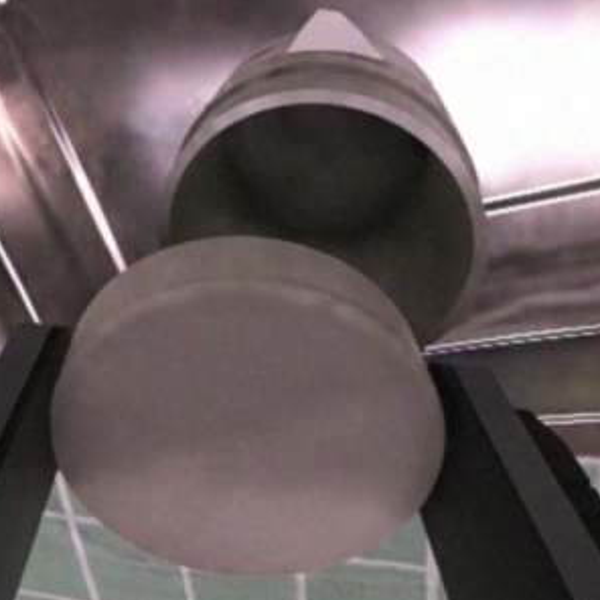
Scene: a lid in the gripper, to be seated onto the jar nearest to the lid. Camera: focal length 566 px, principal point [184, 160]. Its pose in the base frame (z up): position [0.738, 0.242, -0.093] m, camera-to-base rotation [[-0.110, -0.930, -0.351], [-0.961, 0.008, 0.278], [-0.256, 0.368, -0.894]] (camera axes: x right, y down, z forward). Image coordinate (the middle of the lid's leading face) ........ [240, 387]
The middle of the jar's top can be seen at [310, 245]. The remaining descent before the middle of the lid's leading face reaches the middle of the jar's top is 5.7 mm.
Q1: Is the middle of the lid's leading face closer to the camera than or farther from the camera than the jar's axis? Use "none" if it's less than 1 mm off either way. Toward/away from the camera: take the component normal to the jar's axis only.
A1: farther
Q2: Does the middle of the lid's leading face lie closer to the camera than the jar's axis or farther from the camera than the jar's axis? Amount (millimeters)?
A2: farther, 24 mm
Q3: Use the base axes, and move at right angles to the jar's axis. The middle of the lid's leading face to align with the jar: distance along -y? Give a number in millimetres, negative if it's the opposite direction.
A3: +11
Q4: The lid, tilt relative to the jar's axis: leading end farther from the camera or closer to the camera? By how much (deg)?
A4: farther, 1 degree
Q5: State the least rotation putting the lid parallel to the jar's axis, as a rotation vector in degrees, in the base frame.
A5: [-10, 1, 0]
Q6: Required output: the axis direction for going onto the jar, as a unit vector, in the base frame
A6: [0.00, 0.00, -1.00]
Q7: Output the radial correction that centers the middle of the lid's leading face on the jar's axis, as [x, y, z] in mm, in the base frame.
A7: [22.0, -10.9, 0.0]
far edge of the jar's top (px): [285, 369]
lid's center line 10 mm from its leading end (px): [241, 441]
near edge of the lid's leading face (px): [264, 236]
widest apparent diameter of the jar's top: 332 px
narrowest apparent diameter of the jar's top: 280 px
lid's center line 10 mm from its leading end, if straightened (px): [228, 440]
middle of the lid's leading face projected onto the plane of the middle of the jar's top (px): [246, 361]
